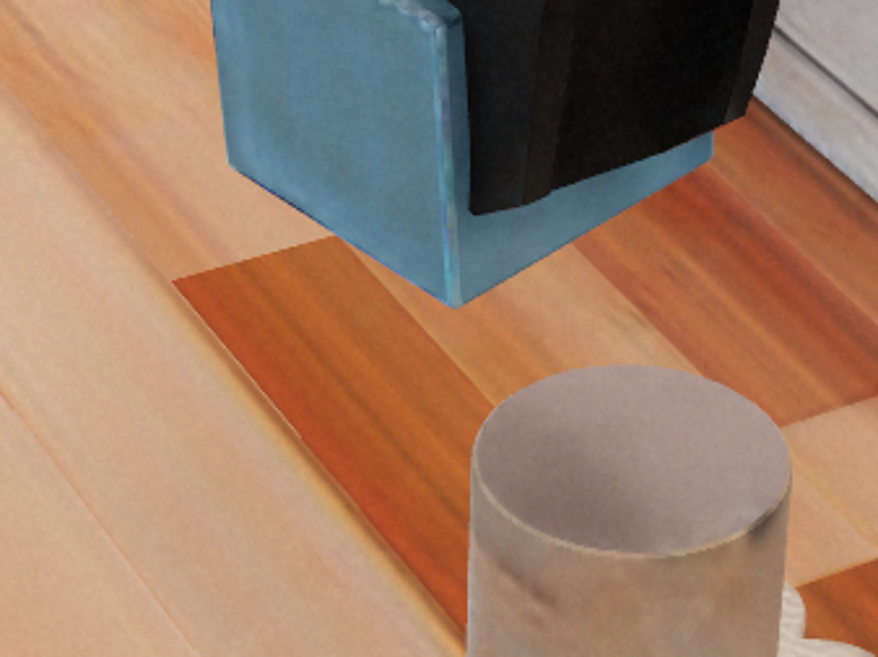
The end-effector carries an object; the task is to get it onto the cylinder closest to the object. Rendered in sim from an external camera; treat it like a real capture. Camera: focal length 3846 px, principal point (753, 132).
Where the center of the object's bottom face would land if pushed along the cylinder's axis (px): (463, 476)

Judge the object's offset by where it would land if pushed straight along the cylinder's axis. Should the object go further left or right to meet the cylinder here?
right

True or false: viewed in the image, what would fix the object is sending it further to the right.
True

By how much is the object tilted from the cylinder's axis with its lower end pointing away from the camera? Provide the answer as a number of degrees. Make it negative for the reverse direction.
3
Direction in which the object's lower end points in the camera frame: [0.00, 0.81, 0.58]

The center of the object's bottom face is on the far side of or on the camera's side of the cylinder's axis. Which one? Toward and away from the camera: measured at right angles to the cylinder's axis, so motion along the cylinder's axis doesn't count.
Camera's side

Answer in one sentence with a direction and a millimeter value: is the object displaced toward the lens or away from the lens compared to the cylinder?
It is displaced 4.1 mm toward the lens.
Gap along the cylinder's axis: 33.2 mm
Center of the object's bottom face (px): (470, 164)
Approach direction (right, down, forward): [-0.06, 0.85, 0.53]
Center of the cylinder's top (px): (632, 454)

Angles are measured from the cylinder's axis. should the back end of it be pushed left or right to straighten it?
right

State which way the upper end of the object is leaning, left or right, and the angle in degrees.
Left, 3 degrees
